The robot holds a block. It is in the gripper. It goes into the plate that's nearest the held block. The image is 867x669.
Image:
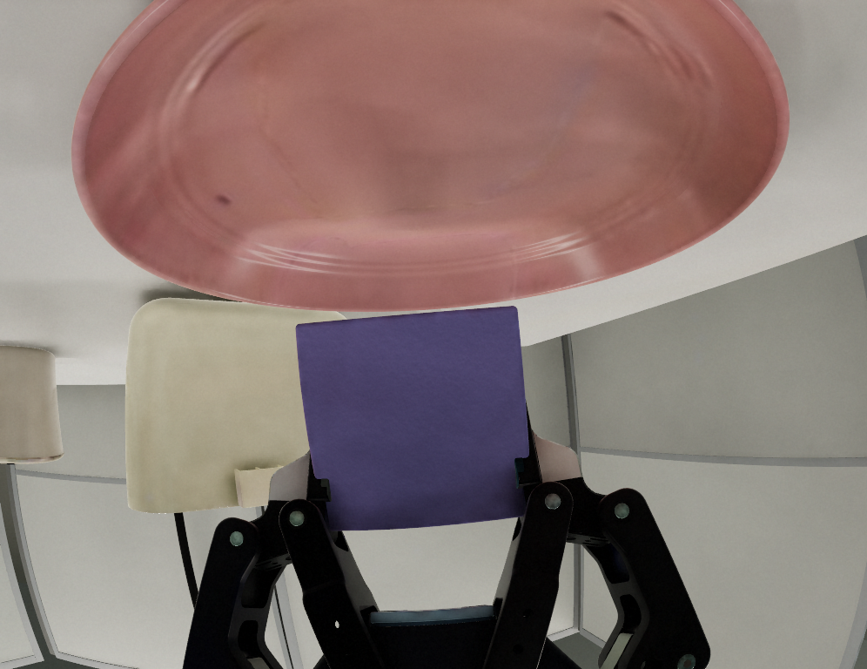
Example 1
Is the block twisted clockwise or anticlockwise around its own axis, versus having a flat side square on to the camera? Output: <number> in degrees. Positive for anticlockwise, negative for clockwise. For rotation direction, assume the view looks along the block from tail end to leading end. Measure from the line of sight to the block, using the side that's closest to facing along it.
3

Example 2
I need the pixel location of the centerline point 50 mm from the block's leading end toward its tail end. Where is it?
(423, 464)

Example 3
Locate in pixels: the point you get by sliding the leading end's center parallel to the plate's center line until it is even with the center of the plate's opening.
(406, 261)

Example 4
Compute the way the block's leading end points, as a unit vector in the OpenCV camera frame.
[-0.08, -1.00, -0.01]

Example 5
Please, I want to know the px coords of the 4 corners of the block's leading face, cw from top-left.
(293, 324), (518, 305), (489, 314), (341, 326)

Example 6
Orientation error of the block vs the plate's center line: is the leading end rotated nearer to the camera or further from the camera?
nearer

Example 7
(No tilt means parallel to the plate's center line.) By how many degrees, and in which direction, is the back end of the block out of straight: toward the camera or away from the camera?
9°, away from the camera

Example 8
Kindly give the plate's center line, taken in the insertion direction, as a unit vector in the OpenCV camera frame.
[-0.08, -0.99, 0.15]

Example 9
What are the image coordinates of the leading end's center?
(410, 317)

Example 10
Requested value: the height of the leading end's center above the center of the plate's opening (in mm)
19.6 mm

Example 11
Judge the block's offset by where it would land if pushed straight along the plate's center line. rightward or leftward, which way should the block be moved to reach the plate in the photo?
rightward

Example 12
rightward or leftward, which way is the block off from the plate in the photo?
leftward

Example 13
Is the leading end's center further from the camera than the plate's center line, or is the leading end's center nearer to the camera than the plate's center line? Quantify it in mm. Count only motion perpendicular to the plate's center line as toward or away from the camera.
further, 18.0 mm

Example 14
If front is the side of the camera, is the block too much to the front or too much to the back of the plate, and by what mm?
Too much to the back, 18.0 mm.

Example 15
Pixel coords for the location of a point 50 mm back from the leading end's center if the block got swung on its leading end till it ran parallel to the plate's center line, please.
(422, 469)

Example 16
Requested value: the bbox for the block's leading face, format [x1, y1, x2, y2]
[293, 305, 518, 326]

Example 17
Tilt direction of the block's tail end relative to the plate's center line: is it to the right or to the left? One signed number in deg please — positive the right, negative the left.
0

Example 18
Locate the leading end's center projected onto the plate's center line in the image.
(444, 303)
